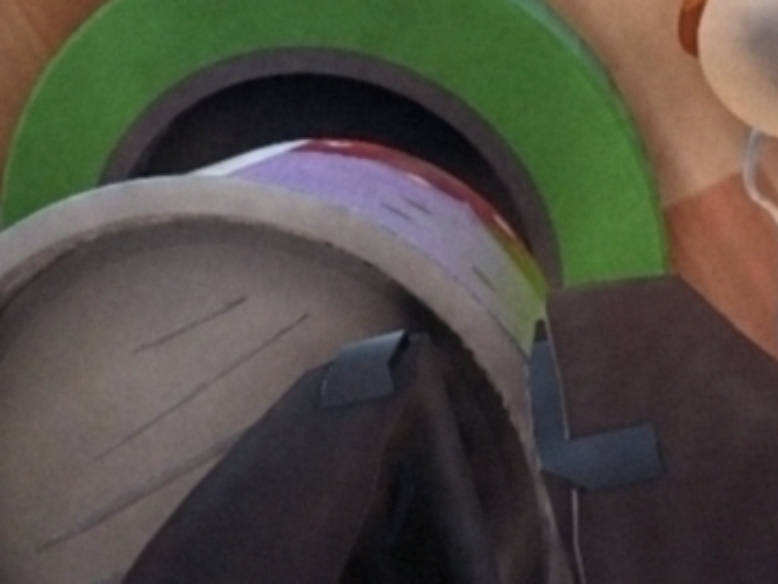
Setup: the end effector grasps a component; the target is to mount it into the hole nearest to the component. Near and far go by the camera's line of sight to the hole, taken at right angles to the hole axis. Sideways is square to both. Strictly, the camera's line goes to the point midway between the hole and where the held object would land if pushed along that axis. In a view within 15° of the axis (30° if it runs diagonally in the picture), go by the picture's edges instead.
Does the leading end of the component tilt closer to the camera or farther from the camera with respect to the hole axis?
farther
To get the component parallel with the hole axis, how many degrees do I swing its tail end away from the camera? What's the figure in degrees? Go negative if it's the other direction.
12
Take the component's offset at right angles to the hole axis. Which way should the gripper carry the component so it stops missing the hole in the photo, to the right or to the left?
It should carry it to the left.
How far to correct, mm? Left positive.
7.0 mm
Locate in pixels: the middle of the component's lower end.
x=328, y=373
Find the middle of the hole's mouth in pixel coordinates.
x=316, y=285
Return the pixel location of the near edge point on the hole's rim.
x=404, y=95
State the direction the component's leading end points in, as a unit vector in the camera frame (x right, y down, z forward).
[0.17, -0.11, 0.98]
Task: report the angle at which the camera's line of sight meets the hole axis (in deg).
28°
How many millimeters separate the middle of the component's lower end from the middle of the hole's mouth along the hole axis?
21.5 mm
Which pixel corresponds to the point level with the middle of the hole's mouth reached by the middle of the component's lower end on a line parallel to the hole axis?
x=358, y=304
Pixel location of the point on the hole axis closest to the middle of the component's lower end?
x=280, y=351
